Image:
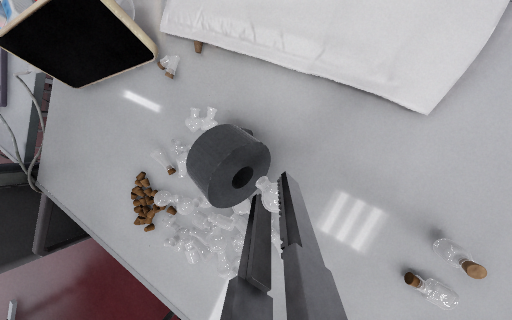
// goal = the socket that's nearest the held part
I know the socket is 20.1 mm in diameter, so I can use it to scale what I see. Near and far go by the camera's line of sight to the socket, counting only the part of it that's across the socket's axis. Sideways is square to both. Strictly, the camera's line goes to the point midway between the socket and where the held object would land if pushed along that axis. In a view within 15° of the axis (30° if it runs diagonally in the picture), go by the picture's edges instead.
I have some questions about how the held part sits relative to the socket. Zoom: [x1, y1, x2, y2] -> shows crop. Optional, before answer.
[210, 120, 310, 220]
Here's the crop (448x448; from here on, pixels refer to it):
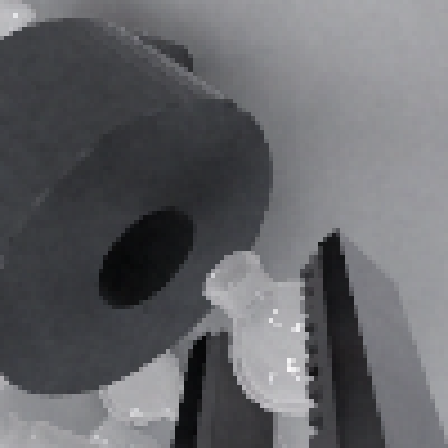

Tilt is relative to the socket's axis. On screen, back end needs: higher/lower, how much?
Higher, 6.2°

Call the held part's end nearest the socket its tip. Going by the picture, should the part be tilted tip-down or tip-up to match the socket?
tip-down

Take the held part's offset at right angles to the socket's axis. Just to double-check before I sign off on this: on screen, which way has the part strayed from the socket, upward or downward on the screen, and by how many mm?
Upward, 7 mm
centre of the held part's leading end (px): (228, 274)
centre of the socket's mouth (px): (148, 258)
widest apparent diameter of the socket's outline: 122 px
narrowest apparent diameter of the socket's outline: 67 px
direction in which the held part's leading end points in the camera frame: [-0.57, -0.57, 0.59]
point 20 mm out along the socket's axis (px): (228, 333)
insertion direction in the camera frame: [-0.65, -0.51, 0.56]
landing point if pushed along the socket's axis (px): (167, 221)
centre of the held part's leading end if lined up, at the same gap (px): (206, 312)
